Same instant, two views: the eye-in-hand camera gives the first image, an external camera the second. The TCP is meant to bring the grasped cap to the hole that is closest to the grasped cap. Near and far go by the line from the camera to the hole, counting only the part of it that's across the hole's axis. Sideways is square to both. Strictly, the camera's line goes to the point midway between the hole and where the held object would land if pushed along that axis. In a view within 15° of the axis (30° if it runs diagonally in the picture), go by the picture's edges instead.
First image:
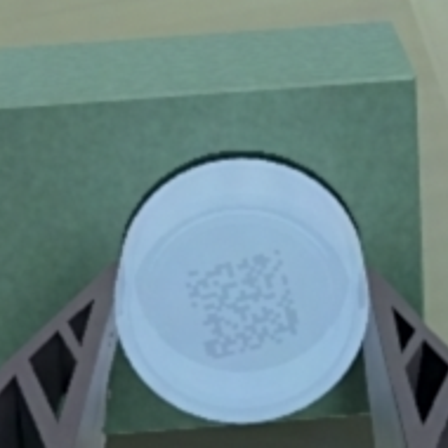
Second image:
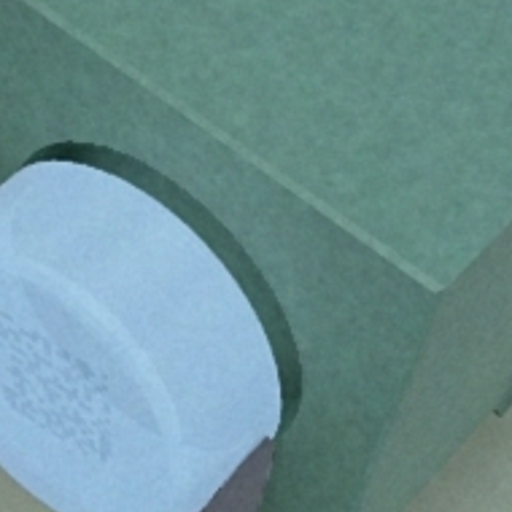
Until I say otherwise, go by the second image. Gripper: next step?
It's lined up and straight, so push it straight in.
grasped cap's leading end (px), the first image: [242, 272]
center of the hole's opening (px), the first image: [241, 265]
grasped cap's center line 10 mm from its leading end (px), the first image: [242, 304]
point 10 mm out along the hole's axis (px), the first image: [241, 296]
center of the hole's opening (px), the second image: [151, 300]
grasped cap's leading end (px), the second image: [136, 316]
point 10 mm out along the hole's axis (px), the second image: [77, 368]
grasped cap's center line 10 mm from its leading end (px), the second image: [60, 383]
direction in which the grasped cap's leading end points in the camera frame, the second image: [0.61, -0.57, 0.55]
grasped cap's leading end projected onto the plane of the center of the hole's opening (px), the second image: [152, 302]
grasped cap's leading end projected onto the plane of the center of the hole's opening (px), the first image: [242, 266]
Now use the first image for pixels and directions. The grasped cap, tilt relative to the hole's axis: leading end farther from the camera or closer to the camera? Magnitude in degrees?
0.7° farther
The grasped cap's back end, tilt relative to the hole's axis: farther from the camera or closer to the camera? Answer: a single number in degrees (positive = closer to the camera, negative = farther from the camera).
0.7
